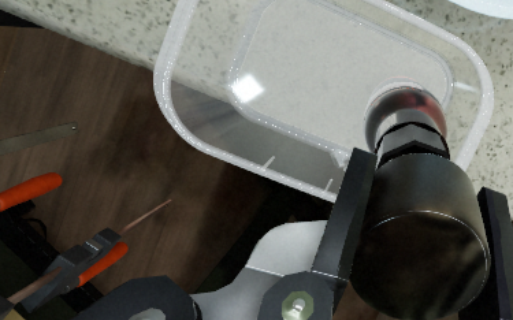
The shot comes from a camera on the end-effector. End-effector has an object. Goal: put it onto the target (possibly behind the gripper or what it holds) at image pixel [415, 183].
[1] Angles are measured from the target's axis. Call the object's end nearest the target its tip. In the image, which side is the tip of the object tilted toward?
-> Right
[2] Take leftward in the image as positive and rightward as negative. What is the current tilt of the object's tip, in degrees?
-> -6°
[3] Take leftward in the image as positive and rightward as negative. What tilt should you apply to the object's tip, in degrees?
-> 6°
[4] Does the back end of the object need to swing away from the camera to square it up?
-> No
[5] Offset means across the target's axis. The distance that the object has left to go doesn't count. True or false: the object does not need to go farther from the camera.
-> True
